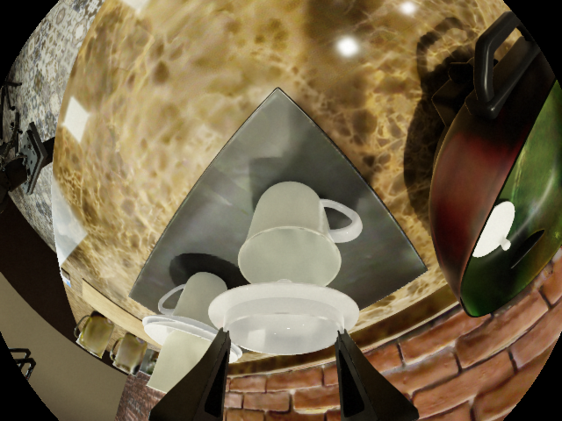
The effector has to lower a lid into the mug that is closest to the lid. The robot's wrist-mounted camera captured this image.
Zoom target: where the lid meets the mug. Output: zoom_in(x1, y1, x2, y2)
zoom_in(150, 130, 380, 360)
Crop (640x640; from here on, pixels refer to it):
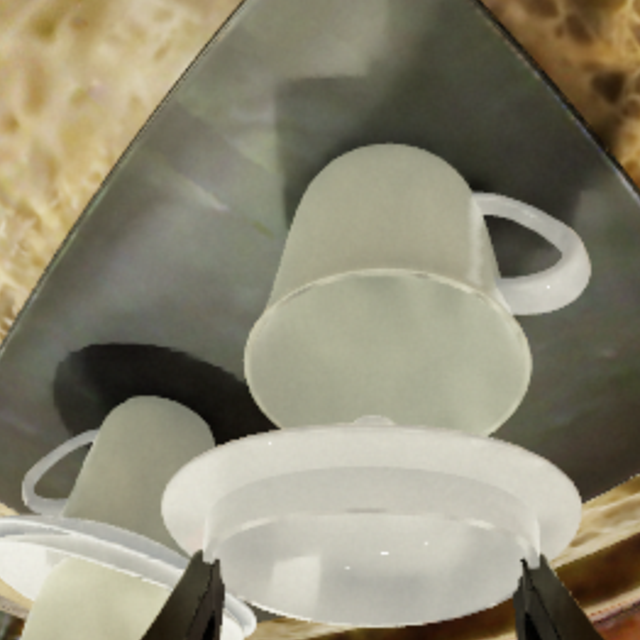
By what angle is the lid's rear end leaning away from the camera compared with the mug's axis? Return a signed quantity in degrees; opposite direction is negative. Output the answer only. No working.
1
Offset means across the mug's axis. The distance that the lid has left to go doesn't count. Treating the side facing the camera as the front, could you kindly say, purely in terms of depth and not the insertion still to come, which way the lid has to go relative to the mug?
Toward the back
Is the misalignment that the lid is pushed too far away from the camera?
No
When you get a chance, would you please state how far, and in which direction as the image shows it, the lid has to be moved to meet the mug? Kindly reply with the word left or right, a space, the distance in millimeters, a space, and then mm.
right 3.7 mm
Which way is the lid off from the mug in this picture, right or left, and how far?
Left, 3.7 mm
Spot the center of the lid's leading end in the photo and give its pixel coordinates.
[373, 423]
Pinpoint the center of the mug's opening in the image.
[387, 384]
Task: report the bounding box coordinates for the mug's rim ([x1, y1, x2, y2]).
[250, 276, 524, 459]
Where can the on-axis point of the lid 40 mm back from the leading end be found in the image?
[371, 557]
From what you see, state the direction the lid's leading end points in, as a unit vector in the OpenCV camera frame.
[0.02, -0.56, 0.83]
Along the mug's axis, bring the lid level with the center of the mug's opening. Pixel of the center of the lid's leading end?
[375, 369]
